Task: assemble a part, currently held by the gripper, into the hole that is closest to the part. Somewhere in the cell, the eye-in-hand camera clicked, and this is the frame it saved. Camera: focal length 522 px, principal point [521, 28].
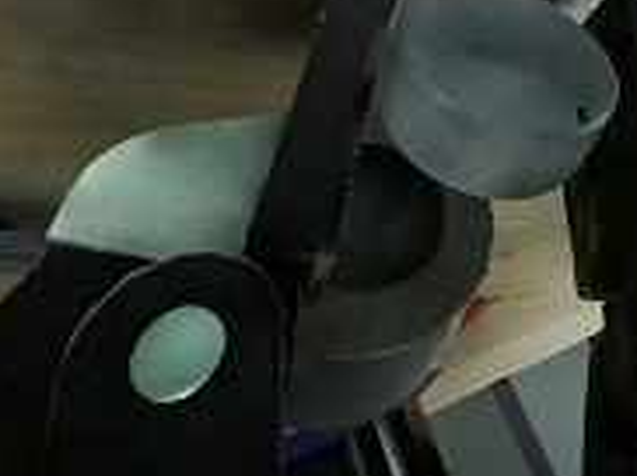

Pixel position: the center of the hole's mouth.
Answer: [364, 207]

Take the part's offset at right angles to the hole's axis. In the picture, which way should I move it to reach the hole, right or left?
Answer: left

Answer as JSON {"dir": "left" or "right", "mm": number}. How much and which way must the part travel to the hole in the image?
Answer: {"dir": "left", "mm": 12.0}

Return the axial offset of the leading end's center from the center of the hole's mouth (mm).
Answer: 34.2

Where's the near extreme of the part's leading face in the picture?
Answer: [463, 198]

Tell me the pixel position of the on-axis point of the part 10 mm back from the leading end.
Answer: [508, 56]

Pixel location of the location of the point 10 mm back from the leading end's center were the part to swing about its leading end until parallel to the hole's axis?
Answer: [509, 56]

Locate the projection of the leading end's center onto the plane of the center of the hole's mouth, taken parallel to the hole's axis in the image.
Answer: [423, 254]

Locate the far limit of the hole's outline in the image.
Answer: [391, 147]

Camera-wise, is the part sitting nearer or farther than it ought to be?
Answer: nearer

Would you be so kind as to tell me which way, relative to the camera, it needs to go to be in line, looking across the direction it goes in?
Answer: Away from the camera

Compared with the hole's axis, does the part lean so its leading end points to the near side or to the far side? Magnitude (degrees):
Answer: 0°

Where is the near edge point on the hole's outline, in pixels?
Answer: [330, 287]

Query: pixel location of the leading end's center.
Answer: [484, 113]
